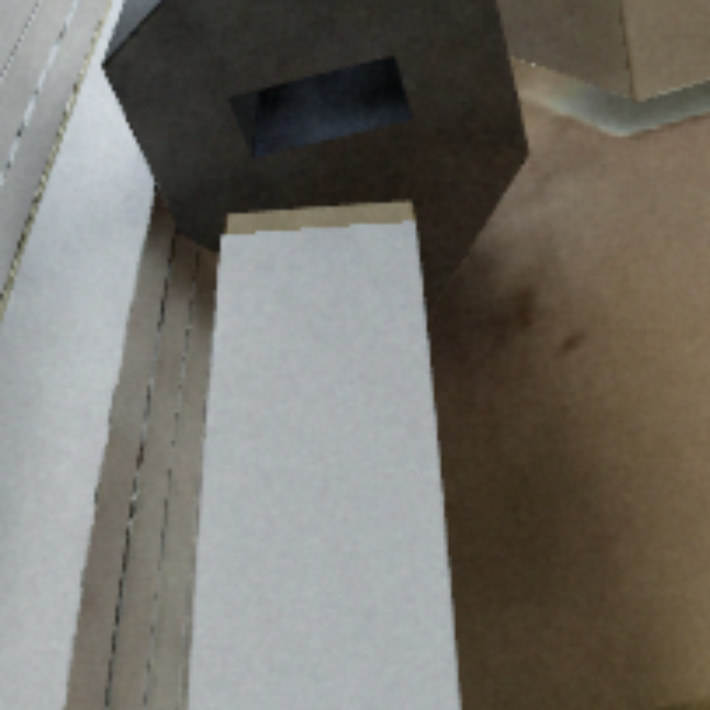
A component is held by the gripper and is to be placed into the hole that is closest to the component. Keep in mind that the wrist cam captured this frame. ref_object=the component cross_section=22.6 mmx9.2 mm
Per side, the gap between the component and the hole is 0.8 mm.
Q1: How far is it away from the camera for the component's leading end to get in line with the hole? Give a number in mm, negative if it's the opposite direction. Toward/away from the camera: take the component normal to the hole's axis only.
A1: 0
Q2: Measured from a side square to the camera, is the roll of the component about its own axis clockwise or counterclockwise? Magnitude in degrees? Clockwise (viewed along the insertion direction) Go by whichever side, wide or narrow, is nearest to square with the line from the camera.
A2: Counterclockwise, 5°
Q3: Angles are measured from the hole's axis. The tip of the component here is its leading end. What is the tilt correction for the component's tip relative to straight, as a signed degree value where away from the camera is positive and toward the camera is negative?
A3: +4°
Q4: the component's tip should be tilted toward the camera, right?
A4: no
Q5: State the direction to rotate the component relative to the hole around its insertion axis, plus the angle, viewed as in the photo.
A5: counterclockwise, 11°
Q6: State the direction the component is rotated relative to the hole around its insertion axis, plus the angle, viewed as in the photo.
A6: clockwise, 11°
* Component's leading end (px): (320, 221)
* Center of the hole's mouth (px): (321, 108)
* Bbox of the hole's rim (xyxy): [227, 55, 413, 159]
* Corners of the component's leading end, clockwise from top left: (226, 213), (412, 199), (413, 229), (232, 242)
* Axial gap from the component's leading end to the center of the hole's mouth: 28 mm
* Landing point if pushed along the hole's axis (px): (321, 109)
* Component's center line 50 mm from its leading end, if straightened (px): (319, 546)
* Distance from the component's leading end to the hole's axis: 0 mm
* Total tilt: 4°
